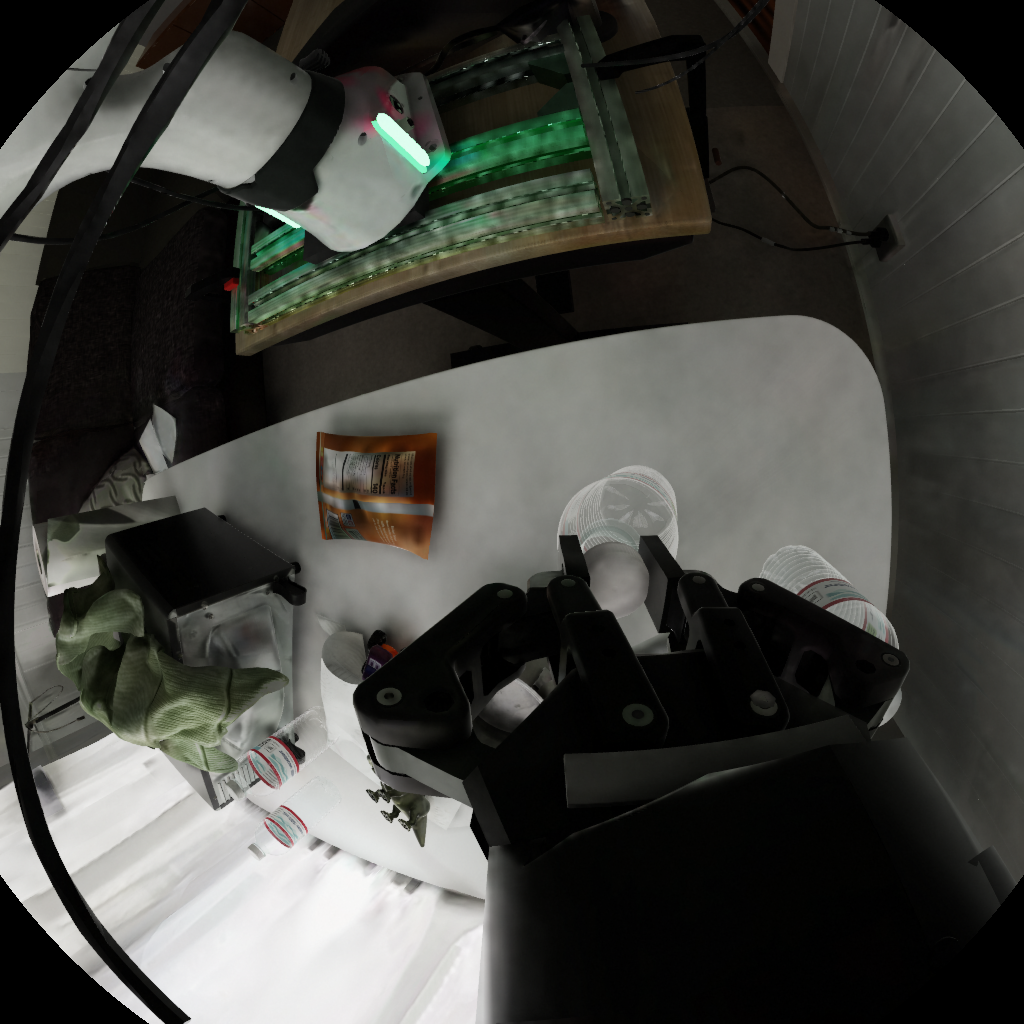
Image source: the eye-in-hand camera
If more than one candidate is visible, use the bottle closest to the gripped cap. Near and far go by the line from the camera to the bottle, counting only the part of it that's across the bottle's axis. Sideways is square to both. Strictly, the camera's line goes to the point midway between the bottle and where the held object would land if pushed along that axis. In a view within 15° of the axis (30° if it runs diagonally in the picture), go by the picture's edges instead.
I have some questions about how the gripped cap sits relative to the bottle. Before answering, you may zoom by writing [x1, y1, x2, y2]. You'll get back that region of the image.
[560, 490, 700, 630]
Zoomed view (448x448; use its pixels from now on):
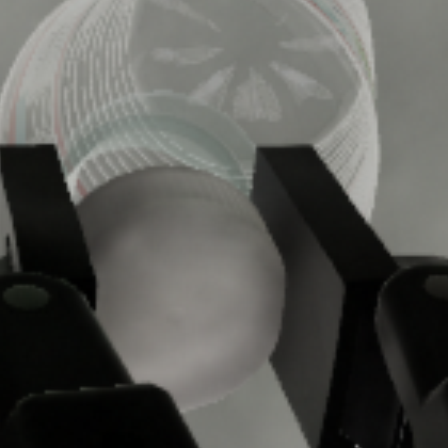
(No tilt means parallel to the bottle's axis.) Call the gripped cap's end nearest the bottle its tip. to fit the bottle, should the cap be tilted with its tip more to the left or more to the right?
right
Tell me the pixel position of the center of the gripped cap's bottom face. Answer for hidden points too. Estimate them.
(159, 272)
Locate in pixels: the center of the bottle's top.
(149, 217)
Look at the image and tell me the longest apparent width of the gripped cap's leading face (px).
230 px
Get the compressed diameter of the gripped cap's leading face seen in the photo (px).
200 px
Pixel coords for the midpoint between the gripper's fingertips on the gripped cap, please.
(149, 214)
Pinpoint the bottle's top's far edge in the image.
(104, 305)
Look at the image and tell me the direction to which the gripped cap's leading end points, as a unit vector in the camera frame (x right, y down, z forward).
[0.03, -0.31, 0.95]
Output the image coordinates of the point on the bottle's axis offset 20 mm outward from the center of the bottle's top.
(125, 260)
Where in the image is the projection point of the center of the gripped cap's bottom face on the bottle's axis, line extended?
(123, 265)
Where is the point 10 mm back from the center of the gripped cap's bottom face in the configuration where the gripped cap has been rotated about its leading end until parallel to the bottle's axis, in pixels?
(146, 298)
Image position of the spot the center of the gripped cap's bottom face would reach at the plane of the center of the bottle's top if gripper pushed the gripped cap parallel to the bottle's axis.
(182, 222)
